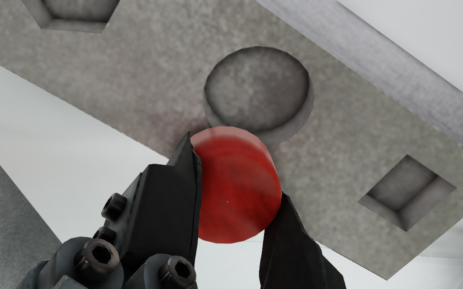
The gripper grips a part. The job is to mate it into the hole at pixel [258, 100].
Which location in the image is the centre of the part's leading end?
x=223, y=172
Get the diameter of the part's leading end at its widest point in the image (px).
101 px
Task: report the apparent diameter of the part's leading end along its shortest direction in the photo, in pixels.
88 px
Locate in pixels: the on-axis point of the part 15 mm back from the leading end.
x=226, y=197
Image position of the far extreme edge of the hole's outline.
x=258, y=148
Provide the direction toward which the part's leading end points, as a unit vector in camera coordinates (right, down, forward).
[-0.08, -0.41, 0.91]
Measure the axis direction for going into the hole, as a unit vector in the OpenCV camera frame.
[0.00, -0.51, 0.86]
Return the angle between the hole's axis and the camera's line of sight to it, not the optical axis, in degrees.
25°
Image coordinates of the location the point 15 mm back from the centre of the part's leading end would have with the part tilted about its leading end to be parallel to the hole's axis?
x=222, y=202
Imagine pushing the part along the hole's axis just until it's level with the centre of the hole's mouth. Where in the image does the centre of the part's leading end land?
x=223, y=161
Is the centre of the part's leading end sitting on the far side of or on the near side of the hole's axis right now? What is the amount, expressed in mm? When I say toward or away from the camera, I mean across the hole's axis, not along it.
far side, 21.3 mm
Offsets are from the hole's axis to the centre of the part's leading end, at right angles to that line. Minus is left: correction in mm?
11.2 mm
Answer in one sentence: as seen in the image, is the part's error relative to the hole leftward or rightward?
Its error is leftward.
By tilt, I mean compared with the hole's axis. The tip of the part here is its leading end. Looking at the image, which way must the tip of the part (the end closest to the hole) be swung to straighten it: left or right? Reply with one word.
right
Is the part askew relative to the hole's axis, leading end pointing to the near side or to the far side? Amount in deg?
far side, 6°
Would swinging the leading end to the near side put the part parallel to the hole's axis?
yes
